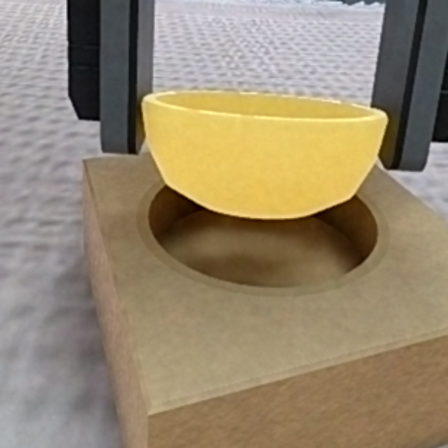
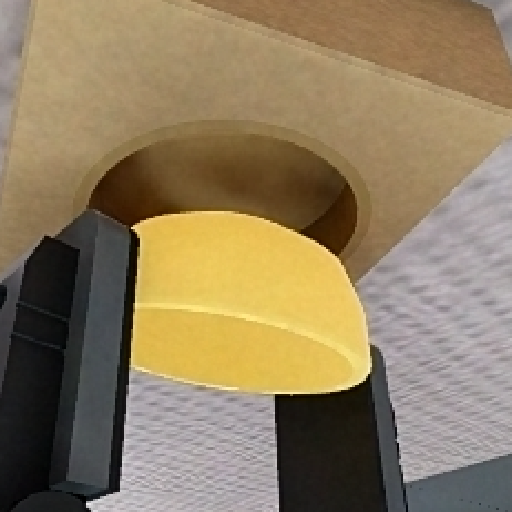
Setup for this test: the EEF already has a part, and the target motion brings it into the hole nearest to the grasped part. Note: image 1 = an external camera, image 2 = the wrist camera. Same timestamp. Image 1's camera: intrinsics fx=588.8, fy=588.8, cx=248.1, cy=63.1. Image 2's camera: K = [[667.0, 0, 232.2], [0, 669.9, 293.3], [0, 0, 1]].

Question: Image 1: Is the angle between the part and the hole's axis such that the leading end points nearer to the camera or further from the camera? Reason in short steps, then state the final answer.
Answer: If it were straight, the part would be seen about 60° from end-on
It's seen about 75° from end-on
Its back end leans 75 - 60 = 15° further from the camera, so its leading end points nearer to the camera
=> nearer
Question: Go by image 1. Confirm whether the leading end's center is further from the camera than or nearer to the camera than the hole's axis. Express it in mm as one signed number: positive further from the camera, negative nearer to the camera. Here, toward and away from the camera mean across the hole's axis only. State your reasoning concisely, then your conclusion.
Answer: Image 1: leading end at (257, 199), hole at (262, 213)
Image 2: leading end at (235, 247), hole at (222, 229)
Let g be the gap along the axis, d the offset away from image 1's camera, and s the offset to the right in image 1
s ≈ -1.4 mm
In image 1 it looks 2.6 mm out along the axis: 0.86 g + 0.52 d = 2.6
In image 2 it looks 2.2 mm across the axis (right is positive): -0.74 d - 0.68 s = 2.2
Solving: g = 4.0 mm, d = -1.7 mm
=> -1.7
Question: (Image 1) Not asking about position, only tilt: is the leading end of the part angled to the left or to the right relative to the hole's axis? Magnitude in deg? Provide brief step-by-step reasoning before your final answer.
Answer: Leading end at (257, 199)
10 mm back along its center line: (260, 151)
If it were straight, that would be at (260, 155)
The difference has a component of 0.5 px to the left
At about 4.94 px/mm, that's 0.5 / 4.94 = 0.1 mm
Its back end leans asin(0.1 / 10) = 1° that way, so its leading end points to the right
=> 1 deg right
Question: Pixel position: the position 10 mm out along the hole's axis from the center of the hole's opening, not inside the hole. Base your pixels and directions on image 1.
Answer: (266, 170)
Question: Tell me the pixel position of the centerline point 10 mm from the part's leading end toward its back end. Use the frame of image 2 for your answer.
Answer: (226, 300)
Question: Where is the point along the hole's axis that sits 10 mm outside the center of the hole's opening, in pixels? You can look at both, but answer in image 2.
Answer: (223, 276)
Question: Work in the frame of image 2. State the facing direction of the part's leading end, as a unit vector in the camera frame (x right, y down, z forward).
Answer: [0.15, -0.93, 0.35]
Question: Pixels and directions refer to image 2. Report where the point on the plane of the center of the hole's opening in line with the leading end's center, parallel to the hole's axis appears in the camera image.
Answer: (234, 228)
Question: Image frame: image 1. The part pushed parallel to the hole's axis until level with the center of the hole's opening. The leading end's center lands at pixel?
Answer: (255, 217)
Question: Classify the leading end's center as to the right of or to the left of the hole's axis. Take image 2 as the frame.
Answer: right
